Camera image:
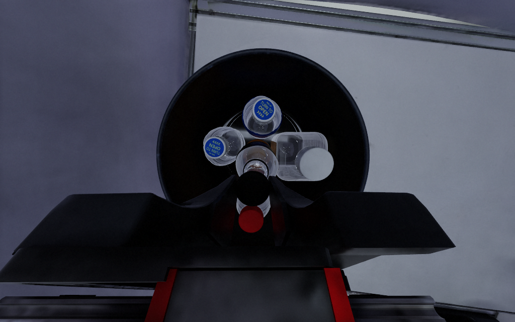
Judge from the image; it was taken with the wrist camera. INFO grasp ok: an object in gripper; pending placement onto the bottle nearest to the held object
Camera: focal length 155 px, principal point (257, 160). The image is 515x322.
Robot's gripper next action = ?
Swing the object's rear end 12 degrees down in the image, pivoting on its leading end. Shift the object 4.4 mm up in the image. Then slide it straight on.
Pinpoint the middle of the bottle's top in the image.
(255, 174)
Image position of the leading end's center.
(253, 187)
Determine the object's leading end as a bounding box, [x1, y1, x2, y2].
[236, 170, 269, 204]
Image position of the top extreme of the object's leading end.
(253, 170)
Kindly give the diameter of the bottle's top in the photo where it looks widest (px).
22 px
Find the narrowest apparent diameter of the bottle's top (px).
22 px
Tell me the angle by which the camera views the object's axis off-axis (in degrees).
6 degrees
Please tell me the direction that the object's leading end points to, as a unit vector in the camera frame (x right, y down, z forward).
[0.00, 0.06, 1.00]
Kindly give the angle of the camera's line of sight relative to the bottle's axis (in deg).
13 degrees
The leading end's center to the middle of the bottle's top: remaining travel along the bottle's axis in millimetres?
Can't tell exactly from nearly end-on: roughly 31 to 49 mm. A look from the side would help.
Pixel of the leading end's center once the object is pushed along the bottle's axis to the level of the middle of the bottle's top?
(254, 177)
